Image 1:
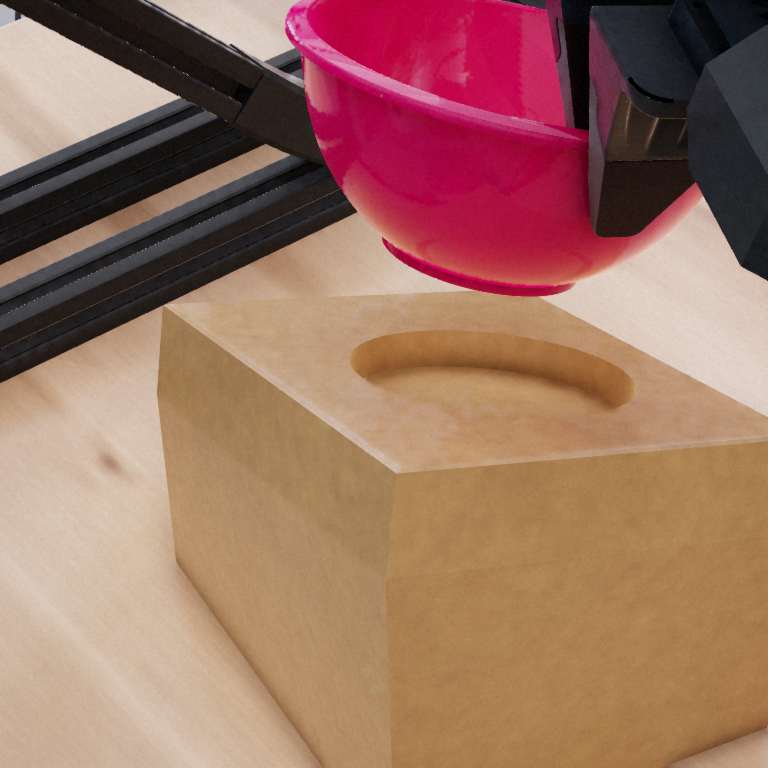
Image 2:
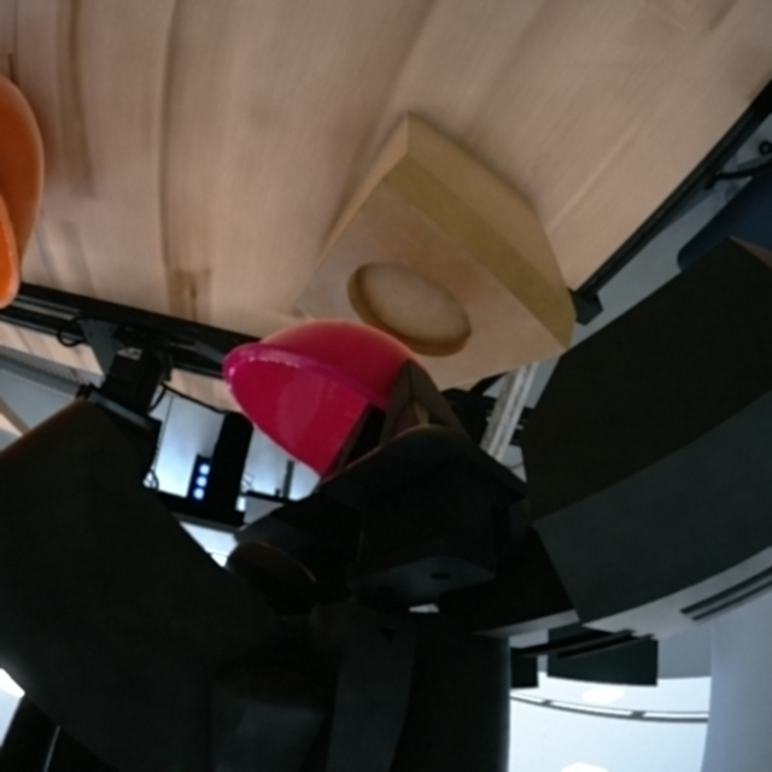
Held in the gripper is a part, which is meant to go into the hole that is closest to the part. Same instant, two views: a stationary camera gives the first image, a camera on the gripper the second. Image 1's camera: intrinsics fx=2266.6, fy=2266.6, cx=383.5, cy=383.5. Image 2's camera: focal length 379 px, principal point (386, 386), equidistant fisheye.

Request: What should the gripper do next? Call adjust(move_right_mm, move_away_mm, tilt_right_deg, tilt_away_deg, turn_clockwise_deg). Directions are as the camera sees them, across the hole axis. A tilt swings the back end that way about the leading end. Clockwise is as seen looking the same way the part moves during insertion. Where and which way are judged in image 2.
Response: adjust(1.3, -9.9, 0, 9, 0)
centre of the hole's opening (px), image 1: (492, 371)
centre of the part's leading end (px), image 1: (480, 256)
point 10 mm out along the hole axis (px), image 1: (497, 333)
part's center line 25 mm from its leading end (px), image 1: (502, 162)
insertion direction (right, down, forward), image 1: [-0.09, 0.95, 0.30]
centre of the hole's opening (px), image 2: (406, 314)
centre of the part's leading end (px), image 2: (376, 360)
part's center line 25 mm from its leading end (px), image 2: (355, 397)
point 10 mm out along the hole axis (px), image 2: (398, 328)
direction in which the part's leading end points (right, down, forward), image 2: [0.41, -0.75, 0.52]
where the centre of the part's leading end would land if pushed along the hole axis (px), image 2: (399, 321)
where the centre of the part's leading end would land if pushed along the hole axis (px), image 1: (468, 360)
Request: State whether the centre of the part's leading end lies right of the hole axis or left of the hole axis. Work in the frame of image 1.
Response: left
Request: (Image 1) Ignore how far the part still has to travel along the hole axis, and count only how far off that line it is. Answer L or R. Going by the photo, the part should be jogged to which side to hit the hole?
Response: R
